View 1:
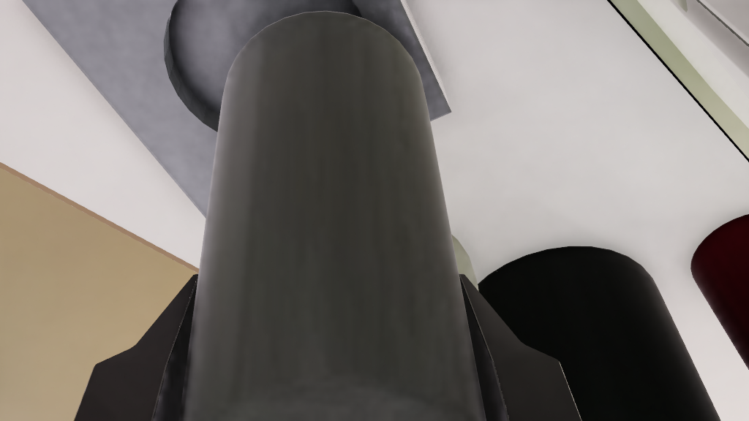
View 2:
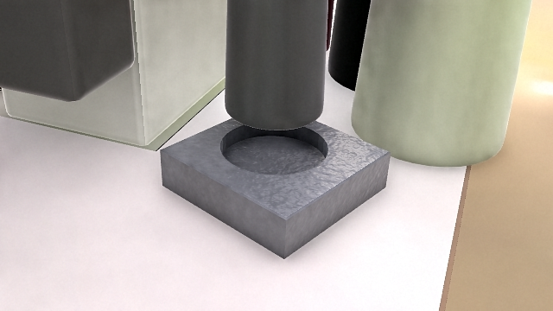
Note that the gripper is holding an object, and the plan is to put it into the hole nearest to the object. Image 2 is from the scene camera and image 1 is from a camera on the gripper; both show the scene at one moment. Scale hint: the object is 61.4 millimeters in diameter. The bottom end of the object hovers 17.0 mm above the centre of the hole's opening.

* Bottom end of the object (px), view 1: (325, 103)
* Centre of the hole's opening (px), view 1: (269, 61)
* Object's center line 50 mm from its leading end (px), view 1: (327, 202)
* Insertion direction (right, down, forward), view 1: [-0.08, -0.63, 0.77]
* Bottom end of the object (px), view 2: (274, 108)
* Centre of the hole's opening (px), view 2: (274, 146)
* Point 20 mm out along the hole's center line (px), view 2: (275, 117)
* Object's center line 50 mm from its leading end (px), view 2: (276, 31)
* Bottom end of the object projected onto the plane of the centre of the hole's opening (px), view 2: (273, 132)
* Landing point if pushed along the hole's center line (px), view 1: (323, 76)
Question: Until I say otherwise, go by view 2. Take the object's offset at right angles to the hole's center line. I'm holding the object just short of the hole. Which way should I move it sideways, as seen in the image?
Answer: Right.
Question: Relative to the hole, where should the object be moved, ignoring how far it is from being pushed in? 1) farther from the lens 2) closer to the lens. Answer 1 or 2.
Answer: 2
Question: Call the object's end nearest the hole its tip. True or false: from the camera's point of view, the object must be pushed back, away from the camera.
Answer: False
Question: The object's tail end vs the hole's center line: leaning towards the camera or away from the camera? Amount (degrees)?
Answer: Towards, 1 deg
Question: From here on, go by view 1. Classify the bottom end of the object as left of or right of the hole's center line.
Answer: Right
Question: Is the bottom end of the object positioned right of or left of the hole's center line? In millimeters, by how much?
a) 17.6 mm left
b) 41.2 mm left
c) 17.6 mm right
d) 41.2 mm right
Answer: c
